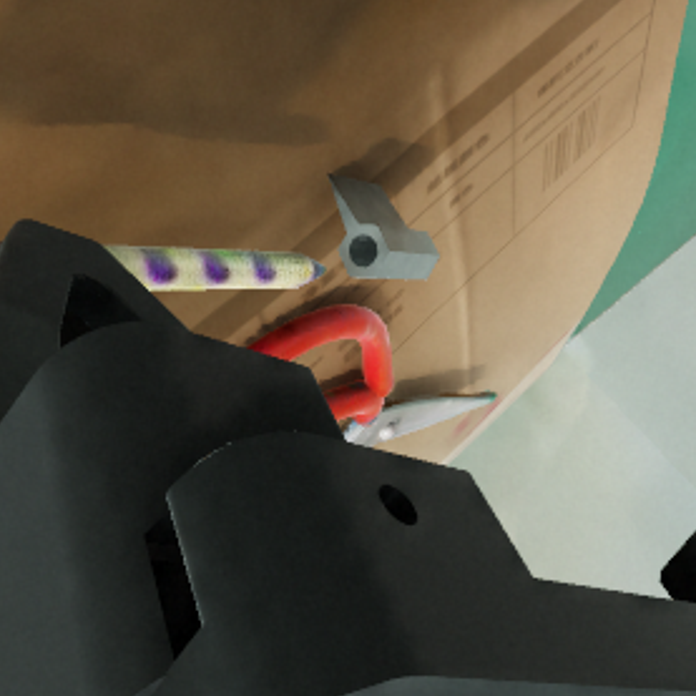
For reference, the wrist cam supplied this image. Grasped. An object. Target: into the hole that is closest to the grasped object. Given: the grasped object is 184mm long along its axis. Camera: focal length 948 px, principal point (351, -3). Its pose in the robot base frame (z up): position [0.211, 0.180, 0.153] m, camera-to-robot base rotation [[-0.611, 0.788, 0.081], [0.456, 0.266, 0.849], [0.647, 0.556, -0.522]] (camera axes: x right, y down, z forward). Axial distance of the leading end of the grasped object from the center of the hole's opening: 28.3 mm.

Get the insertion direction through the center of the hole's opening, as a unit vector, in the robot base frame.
[0.00, 1.00, 0.00]

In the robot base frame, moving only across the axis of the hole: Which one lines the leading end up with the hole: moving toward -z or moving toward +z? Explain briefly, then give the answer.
Move toward the bottom of the picture ≈ -5.0 mm, along [0.78, 0.00, 0.63]
Move away from the viewer ≈ 4.7 mm, along [0.63, 0.00, -0.78]
z: -5.0 × 0.63 + 4.7 × -0.78 = -6.8 mm
So: -z

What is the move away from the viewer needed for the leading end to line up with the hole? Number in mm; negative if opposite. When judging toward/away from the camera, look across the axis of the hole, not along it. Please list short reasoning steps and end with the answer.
Leading end at (323, 270), hole at (363, 250)
Gap along the axis ≈ 28.3 mm
Pushed straight in, it lands at (379, 272)
Its miss has a component of 17.0 px toward the viewer
Scale that way ≈ 3.63 px/mm
Offset = 17.0 / 3.63 = 4.7 mm
So: 4.7

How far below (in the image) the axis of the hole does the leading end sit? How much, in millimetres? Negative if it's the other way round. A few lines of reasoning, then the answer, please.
Leading end at (323, 270), hole at (363, 250)
Gap along the axis ≈ 28.3 mm
Pushed straight in, it lands at (379, 272)
Its miss has a component of 20.8 px toward the bottom of the picture
Scale that way ≈ 4.19 px/mm
Offset = 20.8 / 4.19 = 5.0 mm
So: 5.0

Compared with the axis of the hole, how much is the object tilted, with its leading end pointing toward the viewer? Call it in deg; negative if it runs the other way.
3

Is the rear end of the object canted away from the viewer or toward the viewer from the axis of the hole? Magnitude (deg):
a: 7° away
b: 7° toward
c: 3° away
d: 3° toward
c

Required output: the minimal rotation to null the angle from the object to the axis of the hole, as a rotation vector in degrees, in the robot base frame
[-2, 0, -3]
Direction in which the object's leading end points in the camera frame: [0.51, 0.24, 0.83]
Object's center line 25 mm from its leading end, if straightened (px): (262, 267)
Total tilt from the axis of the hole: 3°
